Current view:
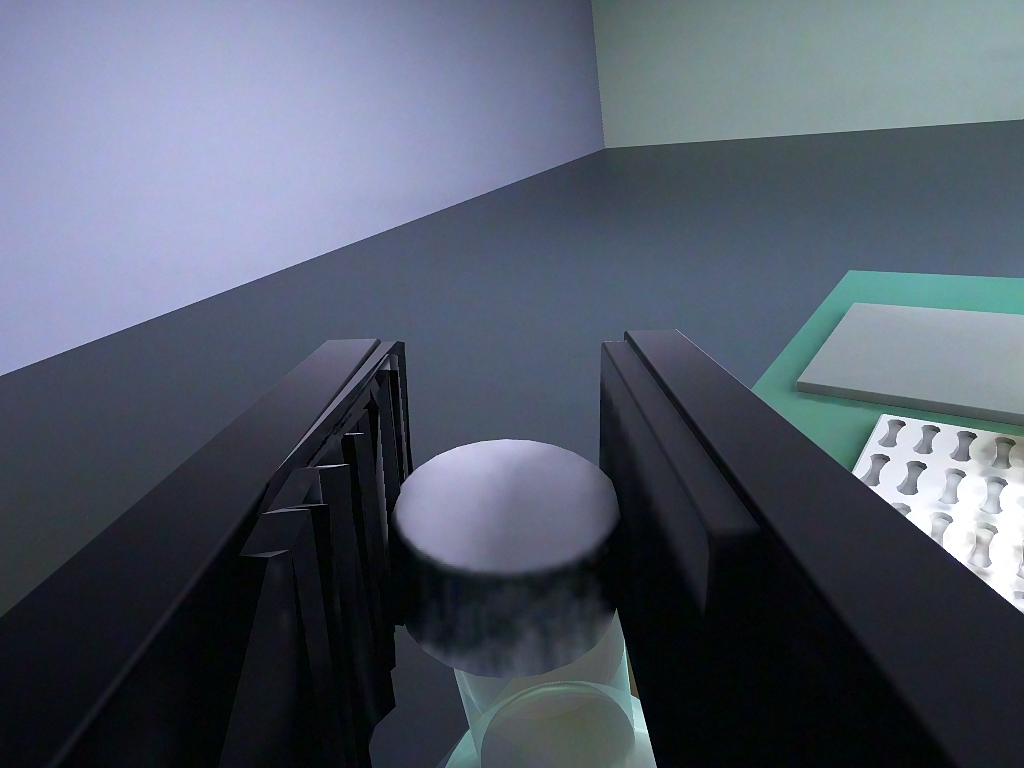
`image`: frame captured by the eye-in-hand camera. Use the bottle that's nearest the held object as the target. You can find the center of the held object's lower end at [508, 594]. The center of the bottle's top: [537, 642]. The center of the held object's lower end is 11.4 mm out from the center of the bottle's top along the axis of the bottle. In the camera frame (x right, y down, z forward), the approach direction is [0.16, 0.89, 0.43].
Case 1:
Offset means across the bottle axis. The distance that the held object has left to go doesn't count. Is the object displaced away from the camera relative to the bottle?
No
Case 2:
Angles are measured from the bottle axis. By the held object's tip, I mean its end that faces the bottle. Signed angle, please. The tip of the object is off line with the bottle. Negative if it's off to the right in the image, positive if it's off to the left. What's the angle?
8°
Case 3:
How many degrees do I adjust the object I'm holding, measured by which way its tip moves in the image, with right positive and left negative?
8°
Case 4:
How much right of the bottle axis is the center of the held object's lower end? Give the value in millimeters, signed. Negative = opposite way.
-2.3
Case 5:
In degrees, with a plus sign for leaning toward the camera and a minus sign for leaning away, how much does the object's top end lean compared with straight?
+2°
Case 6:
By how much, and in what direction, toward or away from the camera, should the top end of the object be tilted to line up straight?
2° away from the camera
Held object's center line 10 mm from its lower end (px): [506, 525]
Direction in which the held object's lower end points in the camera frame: [0.01, 0.90, 0.44]
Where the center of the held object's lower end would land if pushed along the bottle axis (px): [523, 663]
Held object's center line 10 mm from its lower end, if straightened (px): [494, 525]
